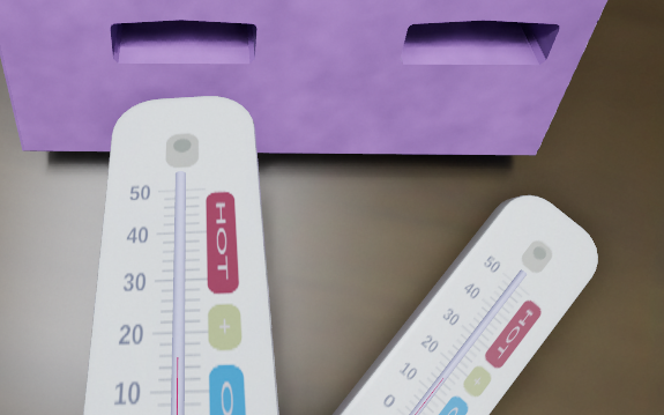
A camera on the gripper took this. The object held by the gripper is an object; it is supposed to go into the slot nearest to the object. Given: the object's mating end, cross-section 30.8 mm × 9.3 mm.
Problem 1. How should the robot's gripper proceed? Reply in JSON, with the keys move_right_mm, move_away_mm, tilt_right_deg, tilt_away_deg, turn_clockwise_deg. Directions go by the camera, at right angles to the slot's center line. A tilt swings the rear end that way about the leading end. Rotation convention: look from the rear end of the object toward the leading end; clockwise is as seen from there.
{"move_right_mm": -0.6, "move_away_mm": -0.4, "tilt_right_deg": -1, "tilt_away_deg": 0, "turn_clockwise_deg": 5}
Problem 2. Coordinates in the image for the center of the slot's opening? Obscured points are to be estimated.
(183,42)
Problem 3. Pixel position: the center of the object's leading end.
(184,108)
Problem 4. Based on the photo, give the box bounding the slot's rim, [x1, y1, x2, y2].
[110, 20, 256, 63]
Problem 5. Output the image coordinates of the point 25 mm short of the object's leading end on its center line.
(183,197)
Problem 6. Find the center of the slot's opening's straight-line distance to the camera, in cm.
18.8 cm
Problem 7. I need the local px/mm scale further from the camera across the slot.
3.1
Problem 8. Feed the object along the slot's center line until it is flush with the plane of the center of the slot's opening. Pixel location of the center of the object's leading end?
(186,43)
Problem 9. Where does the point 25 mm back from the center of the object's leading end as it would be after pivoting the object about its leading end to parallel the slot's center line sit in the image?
(182,197)
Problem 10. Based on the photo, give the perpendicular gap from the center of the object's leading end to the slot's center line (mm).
1
